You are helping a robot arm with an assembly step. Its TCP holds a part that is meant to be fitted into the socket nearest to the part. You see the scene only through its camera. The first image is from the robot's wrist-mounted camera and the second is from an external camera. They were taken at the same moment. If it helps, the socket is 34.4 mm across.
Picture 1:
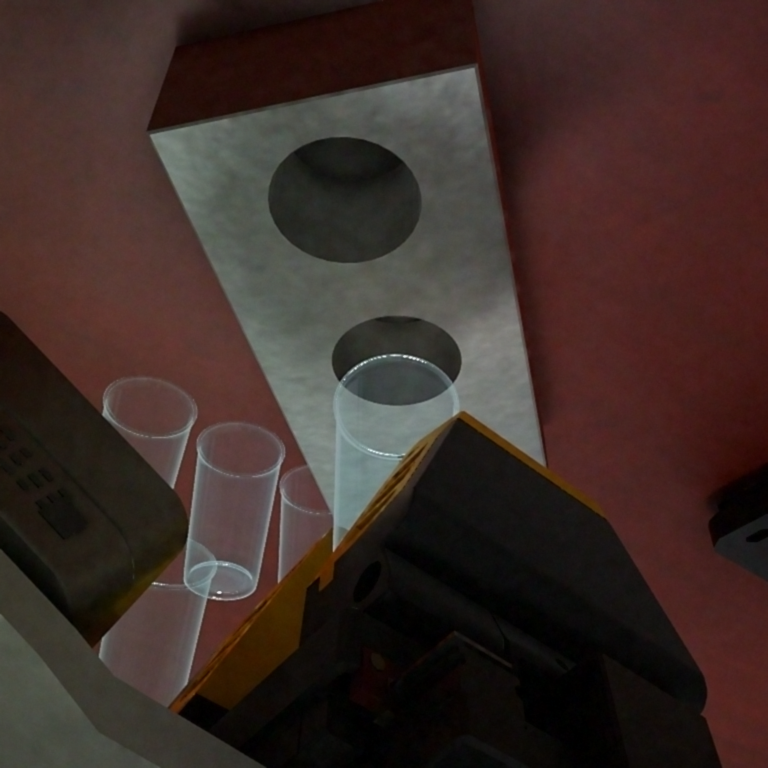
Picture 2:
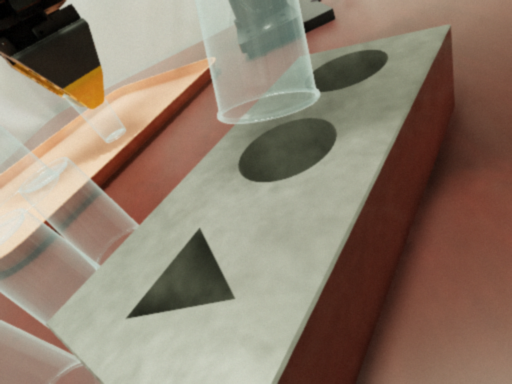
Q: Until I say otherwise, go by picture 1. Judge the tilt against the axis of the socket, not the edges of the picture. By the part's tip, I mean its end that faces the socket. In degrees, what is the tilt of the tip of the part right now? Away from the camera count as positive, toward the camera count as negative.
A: +14.5°
